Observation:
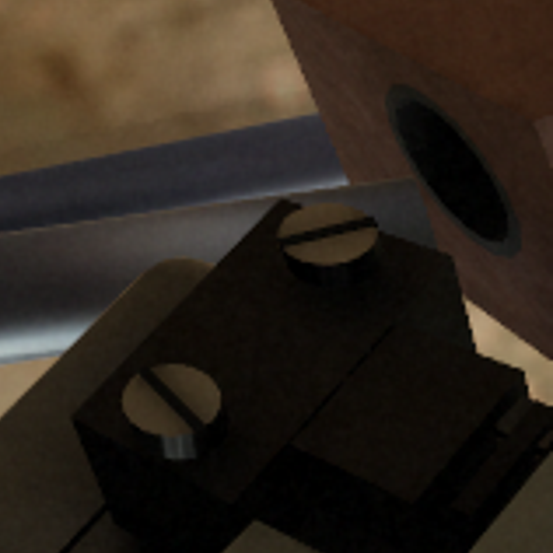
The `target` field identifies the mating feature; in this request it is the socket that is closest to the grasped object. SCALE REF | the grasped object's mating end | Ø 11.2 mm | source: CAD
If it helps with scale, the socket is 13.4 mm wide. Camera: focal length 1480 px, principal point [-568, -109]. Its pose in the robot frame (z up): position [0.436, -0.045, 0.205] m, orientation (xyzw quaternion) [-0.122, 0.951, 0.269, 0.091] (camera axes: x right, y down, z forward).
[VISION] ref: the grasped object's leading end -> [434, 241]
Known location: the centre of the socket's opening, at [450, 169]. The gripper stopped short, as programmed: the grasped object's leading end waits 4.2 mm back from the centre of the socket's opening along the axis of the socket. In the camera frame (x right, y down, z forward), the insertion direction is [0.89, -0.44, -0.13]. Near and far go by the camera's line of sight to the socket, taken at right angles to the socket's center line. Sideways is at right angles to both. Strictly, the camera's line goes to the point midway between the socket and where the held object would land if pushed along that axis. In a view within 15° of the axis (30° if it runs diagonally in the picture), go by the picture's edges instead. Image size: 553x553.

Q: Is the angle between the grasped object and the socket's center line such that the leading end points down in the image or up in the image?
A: Down
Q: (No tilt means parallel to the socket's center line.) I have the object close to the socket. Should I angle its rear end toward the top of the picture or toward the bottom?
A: Bottom
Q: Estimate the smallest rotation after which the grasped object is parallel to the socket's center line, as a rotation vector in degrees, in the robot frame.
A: [14, -18, 1]
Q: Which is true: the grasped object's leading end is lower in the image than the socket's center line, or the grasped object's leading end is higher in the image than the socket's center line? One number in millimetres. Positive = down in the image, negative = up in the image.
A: 5
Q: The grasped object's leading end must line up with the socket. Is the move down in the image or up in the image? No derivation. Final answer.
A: Up
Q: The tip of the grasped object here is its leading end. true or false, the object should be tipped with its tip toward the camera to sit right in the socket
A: false
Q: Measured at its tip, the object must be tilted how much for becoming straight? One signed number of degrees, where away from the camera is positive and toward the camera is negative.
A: +15.6°
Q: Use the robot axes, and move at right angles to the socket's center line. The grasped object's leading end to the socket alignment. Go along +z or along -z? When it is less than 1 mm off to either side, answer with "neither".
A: -z
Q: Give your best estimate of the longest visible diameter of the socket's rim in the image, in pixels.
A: 176 px
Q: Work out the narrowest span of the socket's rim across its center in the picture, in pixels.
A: 56 px
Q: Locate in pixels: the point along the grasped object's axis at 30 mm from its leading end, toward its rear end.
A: [70, 286]
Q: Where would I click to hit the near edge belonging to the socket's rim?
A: [477, 156]
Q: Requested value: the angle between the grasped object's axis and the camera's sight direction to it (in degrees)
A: 87.9 deg
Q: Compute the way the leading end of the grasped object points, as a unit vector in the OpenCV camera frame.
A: [0.85, -0.25, -0.47]
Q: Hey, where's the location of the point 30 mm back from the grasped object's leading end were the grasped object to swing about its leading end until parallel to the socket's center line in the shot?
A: [106, 381]
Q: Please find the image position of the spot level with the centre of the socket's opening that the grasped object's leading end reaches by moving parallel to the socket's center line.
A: [481, 221]
